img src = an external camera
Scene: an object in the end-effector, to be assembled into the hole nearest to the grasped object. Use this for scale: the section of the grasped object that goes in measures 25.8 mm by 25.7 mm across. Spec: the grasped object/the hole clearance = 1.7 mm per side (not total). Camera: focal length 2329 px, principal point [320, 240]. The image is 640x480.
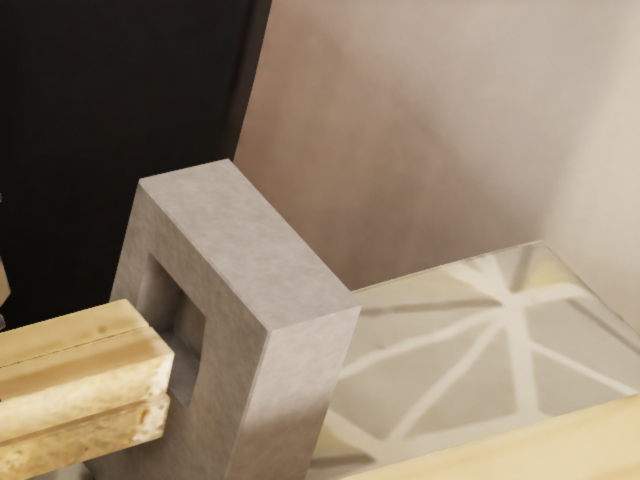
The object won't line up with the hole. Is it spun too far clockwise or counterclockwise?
It's spun 2.8° too far counterclockwise.
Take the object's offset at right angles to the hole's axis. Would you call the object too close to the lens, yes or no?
No
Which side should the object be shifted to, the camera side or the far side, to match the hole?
The camera side, 10.8 mm.
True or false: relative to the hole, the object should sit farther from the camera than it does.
False
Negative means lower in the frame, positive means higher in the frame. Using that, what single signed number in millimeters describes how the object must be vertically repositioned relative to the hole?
+7.0 mm
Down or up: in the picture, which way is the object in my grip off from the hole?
down
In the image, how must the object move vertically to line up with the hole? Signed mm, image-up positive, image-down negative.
+7.0 mm
